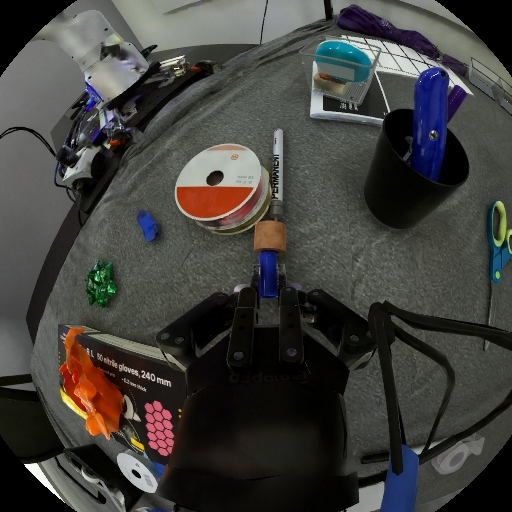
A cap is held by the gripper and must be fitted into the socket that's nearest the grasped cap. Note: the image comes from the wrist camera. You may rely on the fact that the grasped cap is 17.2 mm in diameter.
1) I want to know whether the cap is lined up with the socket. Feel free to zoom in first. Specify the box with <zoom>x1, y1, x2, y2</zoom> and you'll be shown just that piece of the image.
<zoom>210, 230, 310, 330</zoom>
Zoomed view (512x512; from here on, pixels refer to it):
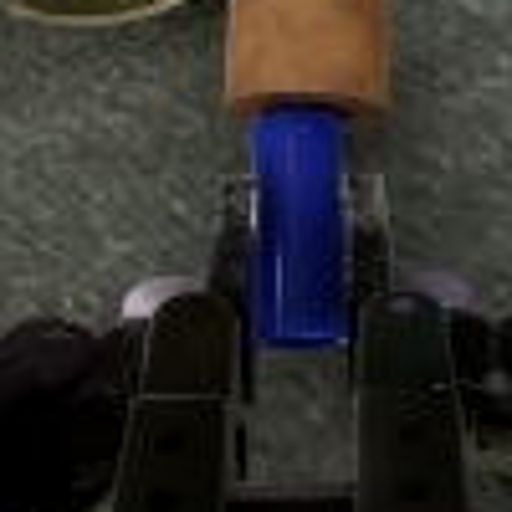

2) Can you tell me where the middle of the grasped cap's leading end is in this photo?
(295, 124)

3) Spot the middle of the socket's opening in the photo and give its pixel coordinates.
(306, 114)

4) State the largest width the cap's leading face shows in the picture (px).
94 px

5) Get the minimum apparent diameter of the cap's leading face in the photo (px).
32 px

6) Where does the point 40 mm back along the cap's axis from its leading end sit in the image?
(302, 341)

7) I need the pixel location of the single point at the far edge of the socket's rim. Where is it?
(306, 126)

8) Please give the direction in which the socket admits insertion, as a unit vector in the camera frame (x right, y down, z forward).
[0.04, -0.97, 0.24]

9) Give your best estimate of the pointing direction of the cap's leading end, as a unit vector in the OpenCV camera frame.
[-0.02, -0.94, 0.33]

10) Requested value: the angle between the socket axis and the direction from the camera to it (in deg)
74.9 degrees

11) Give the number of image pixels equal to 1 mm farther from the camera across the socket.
1.4

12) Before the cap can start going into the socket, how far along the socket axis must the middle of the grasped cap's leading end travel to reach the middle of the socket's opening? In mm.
1.5 mm

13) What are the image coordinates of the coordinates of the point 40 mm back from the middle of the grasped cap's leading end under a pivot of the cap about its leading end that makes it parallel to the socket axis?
(287, 343)

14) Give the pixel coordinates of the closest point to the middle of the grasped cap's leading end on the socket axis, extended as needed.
(306, 122)

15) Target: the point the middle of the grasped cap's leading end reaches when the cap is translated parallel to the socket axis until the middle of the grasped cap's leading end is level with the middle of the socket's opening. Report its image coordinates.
(295, 116)

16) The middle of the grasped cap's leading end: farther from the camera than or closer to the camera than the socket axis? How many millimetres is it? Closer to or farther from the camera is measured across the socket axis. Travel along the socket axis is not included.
Unclear from this view: probably between 10.0 mm closer and 5.0 mm farther. A closer look or another angle would help.

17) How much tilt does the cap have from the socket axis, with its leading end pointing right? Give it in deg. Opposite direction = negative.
-3.7

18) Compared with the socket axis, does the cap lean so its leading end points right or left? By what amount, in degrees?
Left, 3.7 degrees

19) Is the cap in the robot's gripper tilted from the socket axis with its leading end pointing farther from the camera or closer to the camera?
Farther

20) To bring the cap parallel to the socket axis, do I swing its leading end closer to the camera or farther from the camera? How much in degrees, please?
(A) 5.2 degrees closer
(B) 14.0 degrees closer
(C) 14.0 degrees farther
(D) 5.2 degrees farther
A

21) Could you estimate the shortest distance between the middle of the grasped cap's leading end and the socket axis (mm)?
2.8 mm
